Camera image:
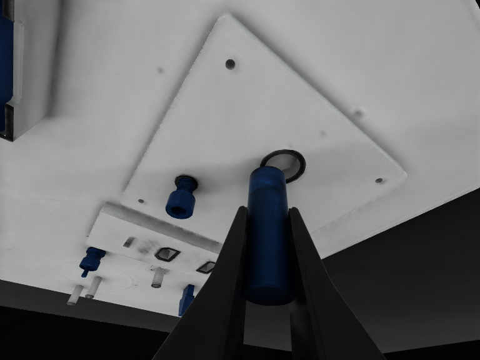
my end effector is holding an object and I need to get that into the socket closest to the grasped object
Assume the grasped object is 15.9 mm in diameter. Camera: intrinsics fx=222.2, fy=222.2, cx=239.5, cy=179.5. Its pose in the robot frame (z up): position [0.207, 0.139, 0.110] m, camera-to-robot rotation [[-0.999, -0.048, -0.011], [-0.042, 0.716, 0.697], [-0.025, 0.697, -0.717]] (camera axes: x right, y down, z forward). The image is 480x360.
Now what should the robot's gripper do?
Swing the object's back end 3° right, pivoting on its leading end. Move the object 7.5 mm right and 2.7 mm away from the camera. Then push it straight in.

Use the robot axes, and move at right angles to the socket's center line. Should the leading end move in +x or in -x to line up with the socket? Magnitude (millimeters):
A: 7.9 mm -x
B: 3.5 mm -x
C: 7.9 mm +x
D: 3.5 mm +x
A

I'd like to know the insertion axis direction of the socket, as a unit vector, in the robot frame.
[0.00, 0.00, -1.00]

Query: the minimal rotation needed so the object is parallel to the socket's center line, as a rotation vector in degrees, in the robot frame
[0, -3, 0]

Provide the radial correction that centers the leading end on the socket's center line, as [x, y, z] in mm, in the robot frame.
[-7.9, 0.9, 0.0]

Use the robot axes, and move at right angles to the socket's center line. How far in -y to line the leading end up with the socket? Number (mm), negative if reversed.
-0.9
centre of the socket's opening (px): (282, 168)
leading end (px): (267, 178)
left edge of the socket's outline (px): (264, 170)
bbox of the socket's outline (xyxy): [264, 154, 300, 180]
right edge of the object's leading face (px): (285, 177)
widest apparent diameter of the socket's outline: 36 px
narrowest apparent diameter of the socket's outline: 26 px
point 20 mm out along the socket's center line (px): (287, 199)
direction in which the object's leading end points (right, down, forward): [0.08, -0.69, 0.72]
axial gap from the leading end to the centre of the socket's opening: 8.7 mm
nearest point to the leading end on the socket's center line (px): (284, 180)
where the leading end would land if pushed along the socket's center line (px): (266, 166)
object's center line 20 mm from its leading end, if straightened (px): (270, 214)
